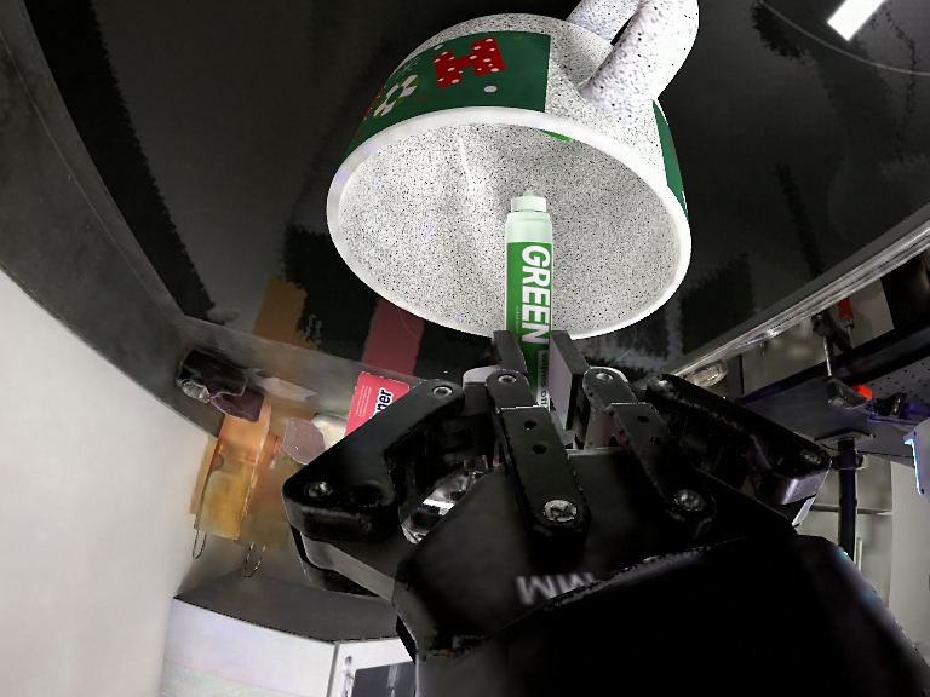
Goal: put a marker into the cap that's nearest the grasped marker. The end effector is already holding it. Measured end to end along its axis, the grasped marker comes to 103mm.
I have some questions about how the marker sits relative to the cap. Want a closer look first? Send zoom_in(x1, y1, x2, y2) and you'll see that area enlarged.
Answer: zoom_in(390, 40, 670, 320)
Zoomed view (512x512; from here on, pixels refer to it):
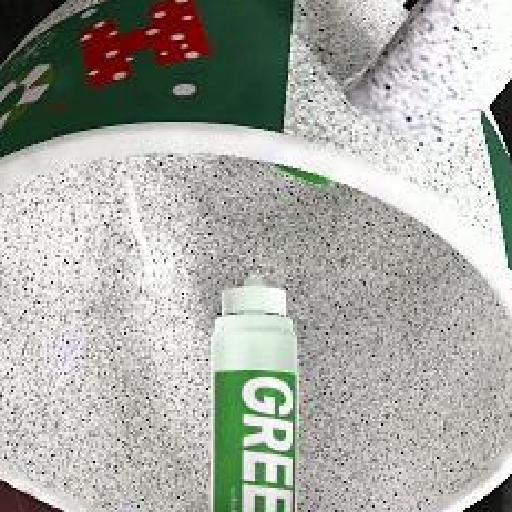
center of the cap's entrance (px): (299, 171)
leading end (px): (253, 275)
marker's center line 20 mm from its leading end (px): (254, 369)
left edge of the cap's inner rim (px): (267, 158)
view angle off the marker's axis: 78 degrees
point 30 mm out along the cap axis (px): (246, 297)
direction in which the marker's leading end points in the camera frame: [0.00, -0.99, -0.12]
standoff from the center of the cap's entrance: 25.3 mm
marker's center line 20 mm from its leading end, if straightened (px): (216, 362)
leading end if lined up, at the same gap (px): (254, 277)
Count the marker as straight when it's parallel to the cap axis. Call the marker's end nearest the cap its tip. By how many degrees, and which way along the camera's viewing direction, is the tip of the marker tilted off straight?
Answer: 11° away from the camera
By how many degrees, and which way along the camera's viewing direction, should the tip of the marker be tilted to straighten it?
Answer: 11° toward the camera
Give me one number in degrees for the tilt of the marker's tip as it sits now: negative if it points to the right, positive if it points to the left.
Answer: +22°
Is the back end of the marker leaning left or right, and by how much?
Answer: Right, 22°
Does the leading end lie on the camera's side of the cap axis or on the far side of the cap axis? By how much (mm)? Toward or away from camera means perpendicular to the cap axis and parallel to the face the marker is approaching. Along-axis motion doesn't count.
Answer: Hard to tell from this view: somewhere between 9.0 mm to the camera's side and 2.0 mm to the far side. A closer look or another angle would help.
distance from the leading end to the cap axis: 4.4 mm
